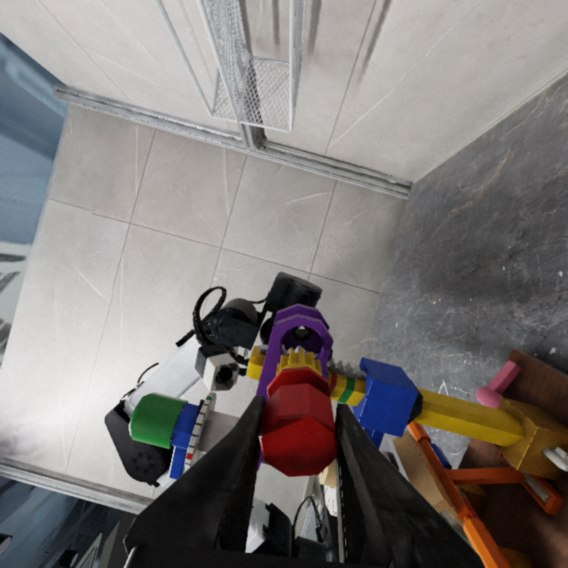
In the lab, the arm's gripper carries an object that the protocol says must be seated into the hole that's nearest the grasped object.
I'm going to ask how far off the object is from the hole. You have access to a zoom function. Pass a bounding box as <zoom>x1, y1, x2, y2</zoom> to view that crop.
<zoom>260, 290, 360, 390</zoom>
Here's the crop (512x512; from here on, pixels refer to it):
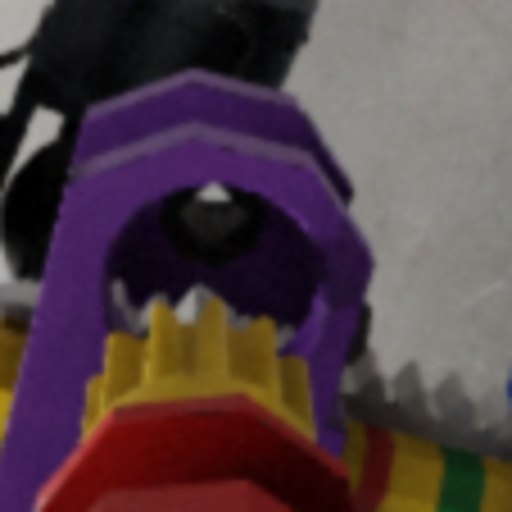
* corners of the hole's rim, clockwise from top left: x=175, y=215, x=213, y=181, x=249, y=217, x=212, y=252
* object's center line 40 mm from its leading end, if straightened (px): x=201, y=451

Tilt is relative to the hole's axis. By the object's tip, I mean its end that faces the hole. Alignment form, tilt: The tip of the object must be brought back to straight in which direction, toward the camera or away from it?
The tip must be brought back 6° away from the camera.
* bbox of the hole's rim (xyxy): [175, 181, 249, 252]
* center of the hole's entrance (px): x=212, y=216
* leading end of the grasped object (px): x=201, y=303
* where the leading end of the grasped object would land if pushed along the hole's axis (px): x=200, y=244

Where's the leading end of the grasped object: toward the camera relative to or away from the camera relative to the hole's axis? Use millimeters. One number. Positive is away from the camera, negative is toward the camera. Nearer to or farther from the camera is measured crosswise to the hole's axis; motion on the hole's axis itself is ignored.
4.3

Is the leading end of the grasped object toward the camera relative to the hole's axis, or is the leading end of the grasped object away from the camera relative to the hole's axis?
away
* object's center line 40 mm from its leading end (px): x=199, y=485
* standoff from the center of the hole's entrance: 22.0 mm
